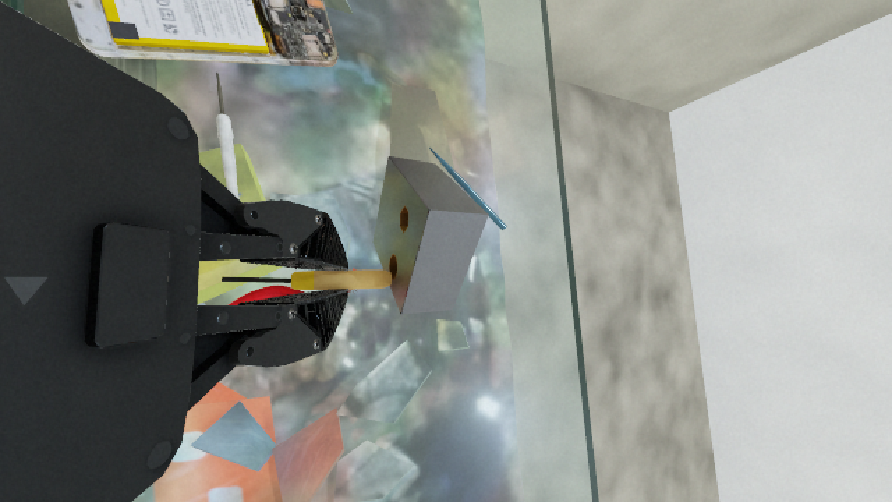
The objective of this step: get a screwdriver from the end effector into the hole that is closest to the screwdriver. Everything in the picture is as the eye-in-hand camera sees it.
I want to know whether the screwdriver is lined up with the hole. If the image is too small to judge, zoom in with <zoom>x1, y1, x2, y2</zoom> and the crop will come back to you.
<zoom>290, 200, 430, 340</zoom>
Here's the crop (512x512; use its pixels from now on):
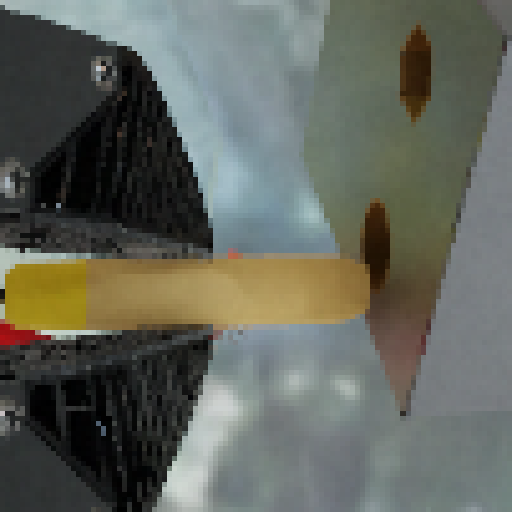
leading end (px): (362, 288)
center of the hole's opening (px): (375, 245)
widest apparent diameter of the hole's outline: 88 px
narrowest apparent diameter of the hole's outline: 28 px
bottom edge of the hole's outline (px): (376, 290)
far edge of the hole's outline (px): (362, 247)
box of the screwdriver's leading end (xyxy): [354, 261, 371, 316]
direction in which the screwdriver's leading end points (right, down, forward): [0.89, 0.02, 0.46]
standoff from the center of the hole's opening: 2.0 mm
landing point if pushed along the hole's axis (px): (372, 288)
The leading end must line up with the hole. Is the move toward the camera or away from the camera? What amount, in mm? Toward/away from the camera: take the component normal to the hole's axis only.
Unclear from this view: somewhere between 7.0 mm toward and 7.0 mm away. I'd look again from closer, or from another side.
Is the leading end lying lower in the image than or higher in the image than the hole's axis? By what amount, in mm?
lower, 8.3 mm
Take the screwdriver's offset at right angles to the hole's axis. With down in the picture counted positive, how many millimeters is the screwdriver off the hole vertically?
8.3 mm
